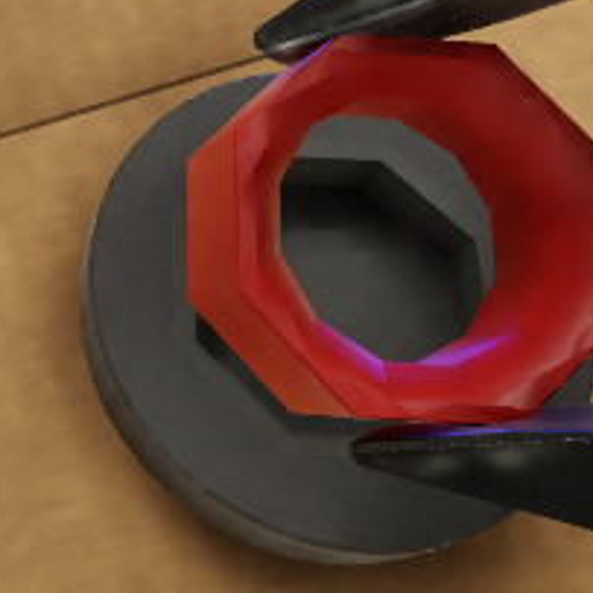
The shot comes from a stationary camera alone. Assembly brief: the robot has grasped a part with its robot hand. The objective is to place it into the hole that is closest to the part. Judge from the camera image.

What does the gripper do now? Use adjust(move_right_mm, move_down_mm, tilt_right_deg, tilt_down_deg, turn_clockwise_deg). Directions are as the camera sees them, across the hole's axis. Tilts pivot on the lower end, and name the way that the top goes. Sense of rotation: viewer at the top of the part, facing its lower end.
adjust(7.8, -4.2, -4, -12, 0)

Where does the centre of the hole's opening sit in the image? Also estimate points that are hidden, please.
[337, 289]

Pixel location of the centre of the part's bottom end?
[356, 241]

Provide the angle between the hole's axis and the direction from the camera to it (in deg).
23°

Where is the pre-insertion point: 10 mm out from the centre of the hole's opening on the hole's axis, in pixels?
[363, 264]

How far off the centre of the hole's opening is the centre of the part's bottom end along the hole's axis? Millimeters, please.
31 mm

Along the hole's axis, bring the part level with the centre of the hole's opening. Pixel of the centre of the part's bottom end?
[275, 326]

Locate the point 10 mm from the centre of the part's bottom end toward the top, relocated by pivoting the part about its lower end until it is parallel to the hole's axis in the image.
[390, 205]

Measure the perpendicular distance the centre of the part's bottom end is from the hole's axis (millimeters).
9 mm
